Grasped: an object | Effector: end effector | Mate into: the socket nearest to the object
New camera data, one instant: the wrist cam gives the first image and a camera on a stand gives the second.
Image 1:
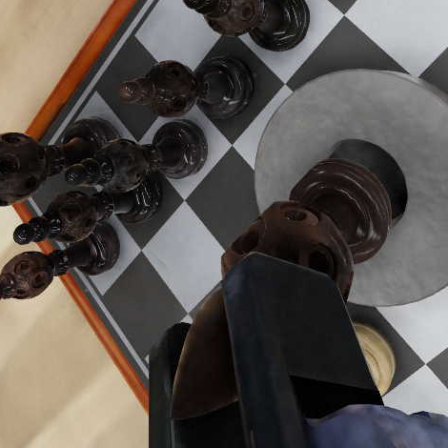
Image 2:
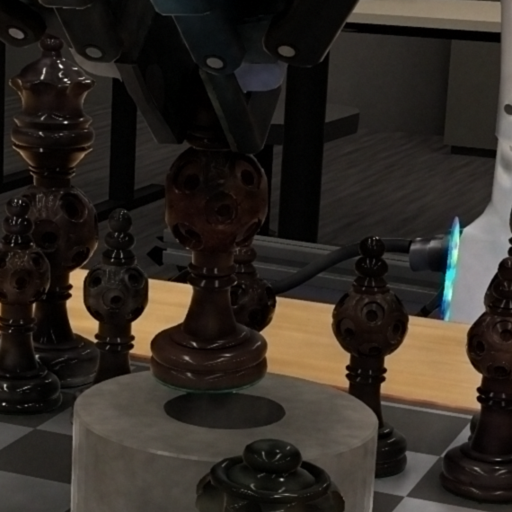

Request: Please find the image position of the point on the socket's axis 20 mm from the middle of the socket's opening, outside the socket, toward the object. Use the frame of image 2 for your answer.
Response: (228, 335)

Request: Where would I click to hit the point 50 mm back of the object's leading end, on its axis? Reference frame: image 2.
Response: (213, 187)

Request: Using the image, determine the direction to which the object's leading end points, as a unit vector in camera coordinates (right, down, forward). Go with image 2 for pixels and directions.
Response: [-0.01, 0.96, 0.28]

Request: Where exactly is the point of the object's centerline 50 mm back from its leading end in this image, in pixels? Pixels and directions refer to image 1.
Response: (287, 276)

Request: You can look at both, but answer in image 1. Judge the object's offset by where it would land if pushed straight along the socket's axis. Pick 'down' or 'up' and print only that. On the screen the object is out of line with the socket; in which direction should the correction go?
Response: up

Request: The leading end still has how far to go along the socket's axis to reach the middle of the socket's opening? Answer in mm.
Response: 9 mm

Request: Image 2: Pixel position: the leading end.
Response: (207, 374)

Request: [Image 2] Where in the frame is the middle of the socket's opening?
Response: (225, 409)

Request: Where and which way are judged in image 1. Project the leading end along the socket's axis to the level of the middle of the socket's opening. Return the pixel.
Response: (350, 199)

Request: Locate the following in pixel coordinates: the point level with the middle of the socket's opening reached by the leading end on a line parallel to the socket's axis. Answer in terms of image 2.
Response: (206, 407)

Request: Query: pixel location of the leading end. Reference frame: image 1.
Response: (343, 206)

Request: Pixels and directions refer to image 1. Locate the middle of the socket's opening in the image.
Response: (358, 187)

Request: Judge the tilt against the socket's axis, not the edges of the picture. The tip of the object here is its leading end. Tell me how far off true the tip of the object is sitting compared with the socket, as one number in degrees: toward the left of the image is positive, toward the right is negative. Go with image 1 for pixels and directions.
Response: 2°

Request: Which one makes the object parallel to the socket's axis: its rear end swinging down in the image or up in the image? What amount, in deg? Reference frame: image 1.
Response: up, 2 degrees

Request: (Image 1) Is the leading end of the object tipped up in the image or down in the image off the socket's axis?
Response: up

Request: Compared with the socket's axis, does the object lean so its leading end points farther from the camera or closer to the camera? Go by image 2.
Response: farther

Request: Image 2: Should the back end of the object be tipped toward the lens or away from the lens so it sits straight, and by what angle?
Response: Away from the lens, 3°

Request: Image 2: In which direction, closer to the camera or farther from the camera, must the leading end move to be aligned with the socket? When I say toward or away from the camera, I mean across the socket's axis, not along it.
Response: closer

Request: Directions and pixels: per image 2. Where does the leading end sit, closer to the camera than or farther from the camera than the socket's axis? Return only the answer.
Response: farther

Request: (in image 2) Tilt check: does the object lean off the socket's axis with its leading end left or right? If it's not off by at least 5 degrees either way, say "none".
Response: none
